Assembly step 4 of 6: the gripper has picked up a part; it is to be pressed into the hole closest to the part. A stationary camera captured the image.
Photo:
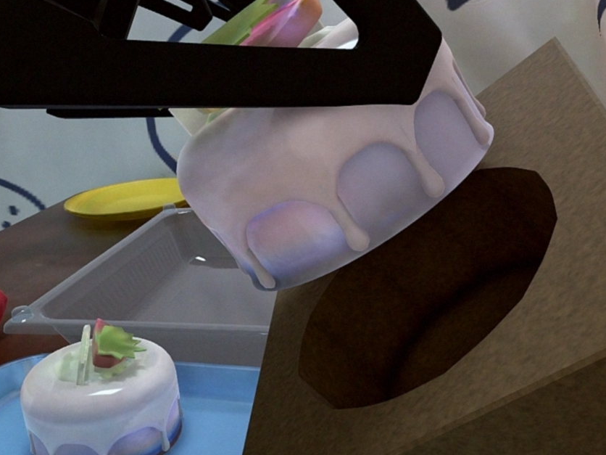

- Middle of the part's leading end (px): (364, 204)
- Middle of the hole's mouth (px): (411, 280)
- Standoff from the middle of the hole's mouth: 14.0 mm
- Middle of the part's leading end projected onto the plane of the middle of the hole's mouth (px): (401, 242)

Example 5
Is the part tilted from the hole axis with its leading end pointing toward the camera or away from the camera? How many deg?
Toward, 6°

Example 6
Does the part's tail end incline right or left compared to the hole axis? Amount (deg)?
Right, 10°

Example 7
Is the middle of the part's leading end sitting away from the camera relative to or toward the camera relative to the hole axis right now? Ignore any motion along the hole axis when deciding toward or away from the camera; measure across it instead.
Away
